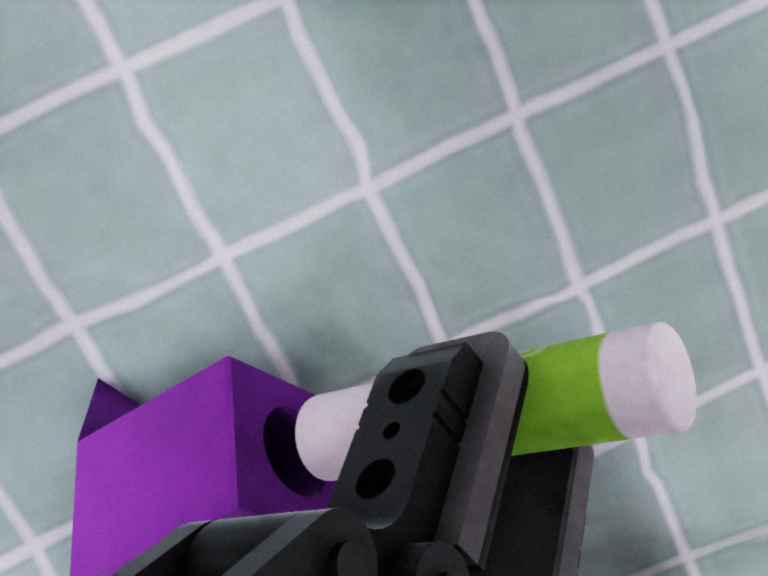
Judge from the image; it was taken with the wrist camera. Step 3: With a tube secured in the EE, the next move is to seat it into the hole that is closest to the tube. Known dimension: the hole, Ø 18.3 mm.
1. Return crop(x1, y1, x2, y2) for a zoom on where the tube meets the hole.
crop(220, 196, 600, 576)
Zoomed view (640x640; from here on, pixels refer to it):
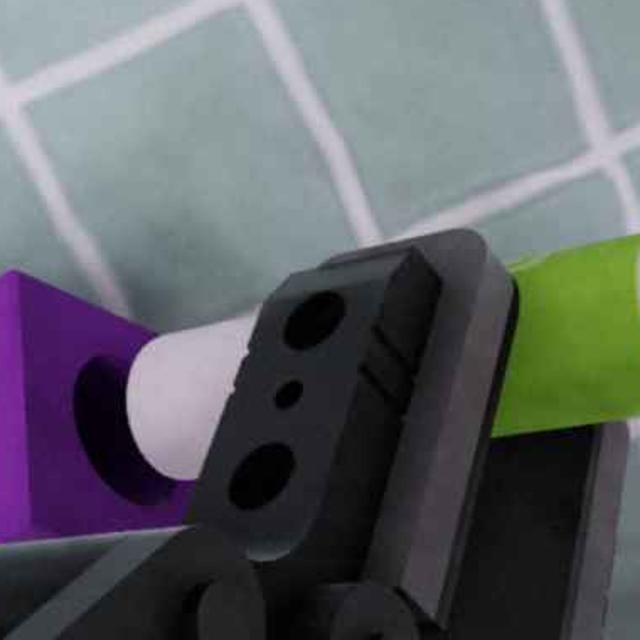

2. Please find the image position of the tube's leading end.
[172, 407]

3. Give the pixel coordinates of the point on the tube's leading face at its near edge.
[125, 427]

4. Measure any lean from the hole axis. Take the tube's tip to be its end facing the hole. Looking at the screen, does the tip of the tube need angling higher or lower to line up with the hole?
Lower

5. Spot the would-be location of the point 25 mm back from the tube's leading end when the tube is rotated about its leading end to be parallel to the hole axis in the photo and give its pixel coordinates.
[350, 321]

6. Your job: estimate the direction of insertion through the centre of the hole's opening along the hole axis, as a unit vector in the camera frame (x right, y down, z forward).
[-0.78, 0.44, 0.44]

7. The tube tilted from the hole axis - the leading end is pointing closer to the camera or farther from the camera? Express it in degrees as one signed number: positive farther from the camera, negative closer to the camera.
8

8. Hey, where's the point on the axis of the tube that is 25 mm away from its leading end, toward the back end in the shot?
[351, 375]

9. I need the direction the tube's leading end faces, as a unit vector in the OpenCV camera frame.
[-0.78, 0.23, 0.58]

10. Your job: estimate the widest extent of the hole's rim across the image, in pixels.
160

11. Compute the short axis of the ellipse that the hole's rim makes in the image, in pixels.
94

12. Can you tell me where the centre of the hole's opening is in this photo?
[129, 429]

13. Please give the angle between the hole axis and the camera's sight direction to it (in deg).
54

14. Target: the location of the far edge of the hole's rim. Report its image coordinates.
[169, 409]

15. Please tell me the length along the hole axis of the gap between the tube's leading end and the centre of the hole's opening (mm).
7
